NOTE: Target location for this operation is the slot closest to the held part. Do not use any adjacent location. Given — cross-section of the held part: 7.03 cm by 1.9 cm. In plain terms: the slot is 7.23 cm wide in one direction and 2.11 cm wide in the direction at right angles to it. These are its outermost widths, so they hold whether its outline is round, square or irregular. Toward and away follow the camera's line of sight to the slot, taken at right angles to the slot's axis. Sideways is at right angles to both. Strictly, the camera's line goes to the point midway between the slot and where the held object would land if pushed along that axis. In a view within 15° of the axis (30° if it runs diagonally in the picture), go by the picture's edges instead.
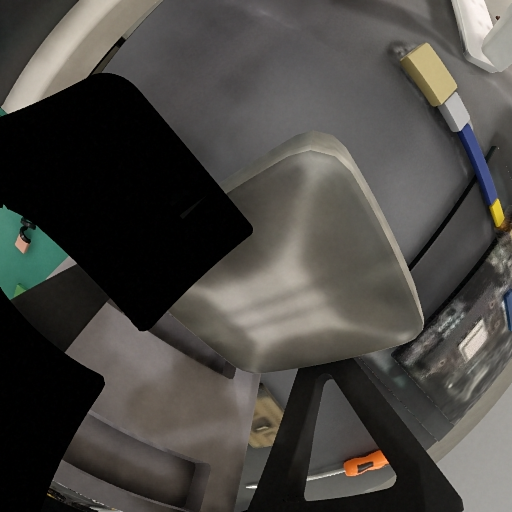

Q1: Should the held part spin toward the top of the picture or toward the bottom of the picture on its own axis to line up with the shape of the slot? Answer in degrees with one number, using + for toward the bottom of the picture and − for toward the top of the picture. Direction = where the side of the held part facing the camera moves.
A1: 0

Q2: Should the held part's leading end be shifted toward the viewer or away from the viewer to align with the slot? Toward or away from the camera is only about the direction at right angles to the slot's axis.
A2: Toward

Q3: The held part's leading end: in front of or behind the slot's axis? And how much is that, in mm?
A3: Behind, 3.9 mm

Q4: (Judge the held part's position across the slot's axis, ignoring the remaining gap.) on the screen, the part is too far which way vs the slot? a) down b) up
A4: a

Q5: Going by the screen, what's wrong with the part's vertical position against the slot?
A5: It's low

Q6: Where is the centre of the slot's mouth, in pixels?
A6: (170, 319)

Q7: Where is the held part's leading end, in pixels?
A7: (197, 313)

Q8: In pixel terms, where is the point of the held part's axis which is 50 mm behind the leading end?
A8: (310, 273)

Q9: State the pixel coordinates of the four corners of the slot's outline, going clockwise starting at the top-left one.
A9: (113, 254), (242, 343), (233, 380), (85, 285)

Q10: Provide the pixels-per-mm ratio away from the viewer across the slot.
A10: 1.9

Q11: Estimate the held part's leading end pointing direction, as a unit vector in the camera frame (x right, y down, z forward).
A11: [-0.78, 0.36, 0.52]

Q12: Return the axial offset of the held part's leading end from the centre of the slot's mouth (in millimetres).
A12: 11.5 mm

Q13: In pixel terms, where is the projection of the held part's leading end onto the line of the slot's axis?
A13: (182, 308)

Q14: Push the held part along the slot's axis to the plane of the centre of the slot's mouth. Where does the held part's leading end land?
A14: (184, 324)
